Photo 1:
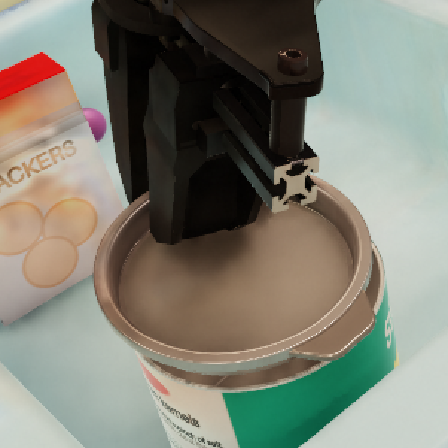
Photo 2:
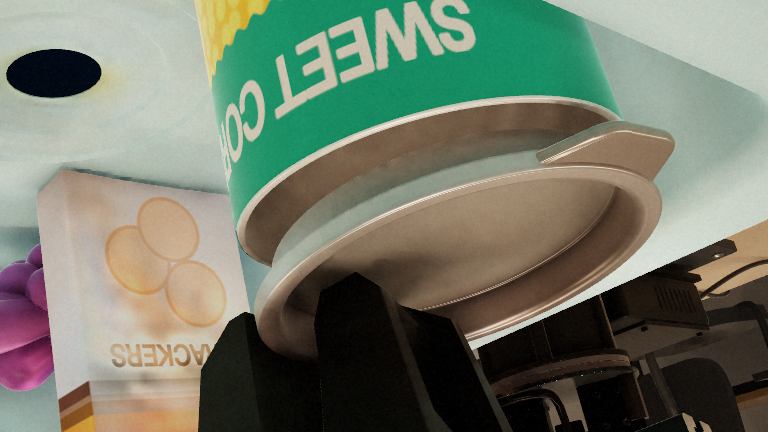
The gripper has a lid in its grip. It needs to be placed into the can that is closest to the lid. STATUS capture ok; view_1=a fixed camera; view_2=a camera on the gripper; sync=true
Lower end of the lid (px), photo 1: x=236, y=280
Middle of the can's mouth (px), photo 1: x=255, y=288
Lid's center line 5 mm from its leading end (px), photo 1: x=234, y=264
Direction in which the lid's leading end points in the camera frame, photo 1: [0.05, 0.76, 0.64]
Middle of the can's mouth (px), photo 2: x=434, y=204
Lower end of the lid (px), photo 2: x=444, y=232
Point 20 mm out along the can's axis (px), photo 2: x=468, y=329
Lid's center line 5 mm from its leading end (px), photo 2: x=454, y=260
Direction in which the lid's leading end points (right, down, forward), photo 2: [-0.27, -0.86, 0.44]
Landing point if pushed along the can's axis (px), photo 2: x=438, y=211
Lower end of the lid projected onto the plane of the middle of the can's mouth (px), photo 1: x=240, y=291

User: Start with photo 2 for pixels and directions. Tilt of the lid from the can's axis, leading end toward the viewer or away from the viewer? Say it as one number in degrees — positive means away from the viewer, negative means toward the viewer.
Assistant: 5.4

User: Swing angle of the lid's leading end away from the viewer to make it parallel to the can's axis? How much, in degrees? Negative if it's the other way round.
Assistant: -5.4

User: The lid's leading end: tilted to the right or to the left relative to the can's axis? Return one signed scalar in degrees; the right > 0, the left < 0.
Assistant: -3.3

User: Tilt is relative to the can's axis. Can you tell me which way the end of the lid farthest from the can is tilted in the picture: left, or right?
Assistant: Right

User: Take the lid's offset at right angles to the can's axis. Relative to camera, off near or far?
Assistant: Far
